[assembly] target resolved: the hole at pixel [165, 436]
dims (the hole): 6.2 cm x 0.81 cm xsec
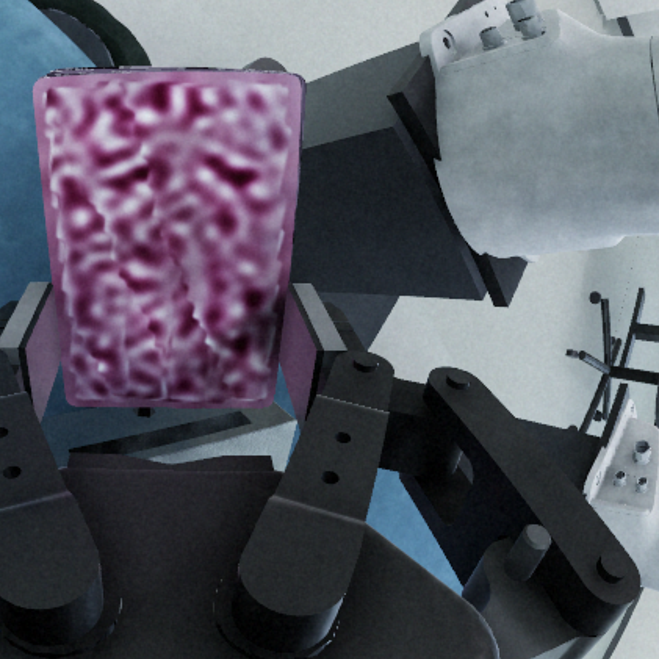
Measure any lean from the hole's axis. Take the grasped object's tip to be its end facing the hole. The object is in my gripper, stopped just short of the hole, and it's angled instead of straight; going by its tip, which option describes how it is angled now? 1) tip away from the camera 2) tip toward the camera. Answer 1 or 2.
1
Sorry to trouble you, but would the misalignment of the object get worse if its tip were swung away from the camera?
Yes
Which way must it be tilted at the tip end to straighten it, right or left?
left
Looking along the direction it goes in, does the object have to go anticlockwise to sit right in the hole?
Yes
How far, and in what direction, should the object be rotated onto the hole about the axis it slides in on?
28 degrees counterclockwise
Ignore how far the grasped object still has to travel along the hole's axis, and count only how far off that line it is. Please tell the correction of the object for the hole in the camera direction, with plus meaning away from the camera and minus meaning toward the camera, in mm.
+5.5 mm
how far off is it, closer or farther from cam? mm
closer, 5.5 mm
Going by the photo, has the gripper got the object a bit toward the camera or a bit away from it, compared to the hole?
A bit toward the camera, 5.5 mm.
